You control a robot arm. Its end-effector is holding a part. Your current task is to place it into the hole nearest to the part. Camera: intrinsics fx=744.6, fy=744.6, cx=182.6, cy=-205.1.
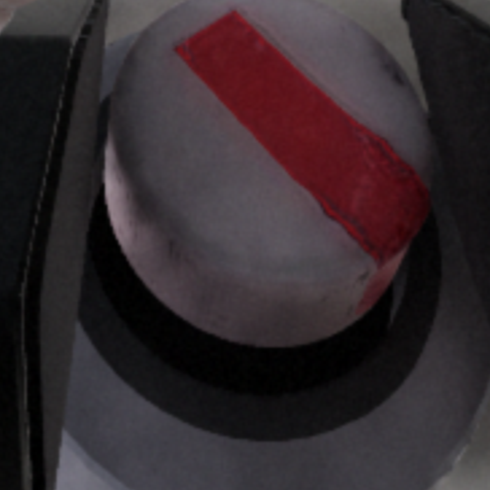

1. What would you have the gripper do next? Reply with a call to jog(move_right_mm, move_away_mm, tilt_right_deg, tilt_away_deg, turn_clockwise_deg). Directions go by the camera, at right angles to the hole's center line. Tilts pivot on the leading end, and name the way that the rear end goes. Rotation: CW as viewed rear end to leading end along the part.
jog(-0.2, -1.8, -2, 3, 0)
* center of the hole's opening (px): [247, 203]
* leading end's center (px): [255, 171]
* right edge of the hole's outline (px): [410, 251]
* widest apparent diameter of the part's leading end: 321 px
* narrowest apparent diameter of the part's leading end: 282 px
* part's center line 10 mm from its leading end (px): [266, 128]
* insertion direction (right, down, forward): [-0.07, 0.86, 0.51]
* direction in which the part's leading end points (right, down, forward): [-0.08, 0.82, 0.57]
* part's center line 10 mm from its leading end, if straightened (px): [264, 123]
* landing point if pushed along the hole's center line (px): [251, 191]
